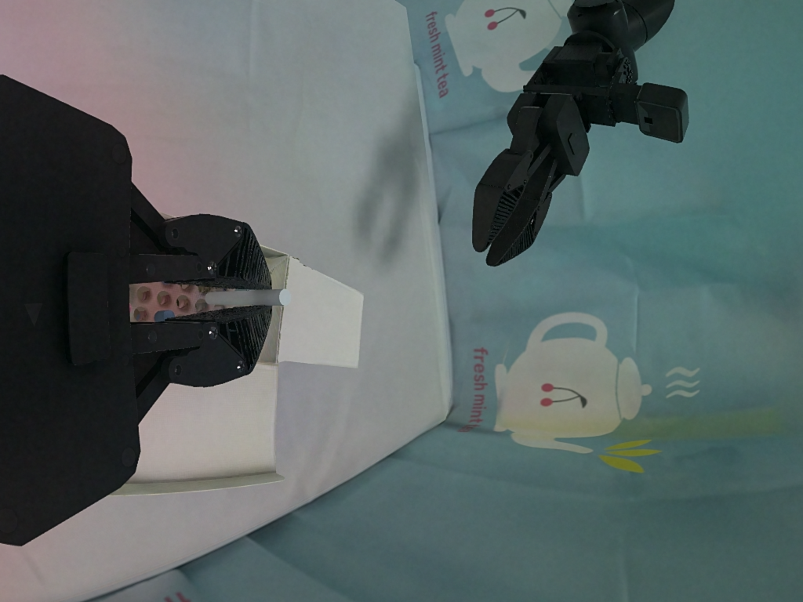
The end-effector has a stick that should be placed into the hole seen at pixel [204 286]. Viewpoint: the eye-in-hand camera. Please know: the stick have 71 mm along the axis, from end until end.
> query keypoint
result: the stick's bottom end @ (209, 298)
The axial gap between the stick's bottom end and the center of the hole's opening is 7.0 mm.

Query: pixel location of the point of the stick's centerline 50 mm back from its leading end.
(259, 297)
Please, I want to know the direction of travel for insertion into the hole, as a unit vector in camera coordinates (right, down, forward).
[-0.80, 0.06, 0.59]
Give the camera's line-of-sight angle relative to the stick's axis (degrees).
33 degrees
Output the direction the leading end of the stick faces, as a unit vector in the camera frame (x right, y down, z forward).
[-0.89, 0.00, 0.46]
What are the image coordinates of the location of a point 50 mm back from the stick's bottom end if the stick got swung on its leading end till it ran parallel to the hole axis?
(247, 292)
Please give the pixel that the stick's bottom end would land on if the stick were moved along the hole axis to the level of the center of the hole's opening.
(205, 298)
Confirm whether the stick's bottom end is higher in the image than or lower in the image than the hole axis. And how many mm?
lower, 7.9 mm
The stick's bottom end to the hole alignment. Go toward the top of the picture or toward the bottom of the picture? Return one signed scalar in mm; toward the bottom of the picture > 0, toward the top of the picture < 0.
-7.9
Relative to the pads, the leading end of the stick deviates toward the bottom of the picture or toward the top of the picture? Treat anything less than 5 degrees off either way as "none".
none
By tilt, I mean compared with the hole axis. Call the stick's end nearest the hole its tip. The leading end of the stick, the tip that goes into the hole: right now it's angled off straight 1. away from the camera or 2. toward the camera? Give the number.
2
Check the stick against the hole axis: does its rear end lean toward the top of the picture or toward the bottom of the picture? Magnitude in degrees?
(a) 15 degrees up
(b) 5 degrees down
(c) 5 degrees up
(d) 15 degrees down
b
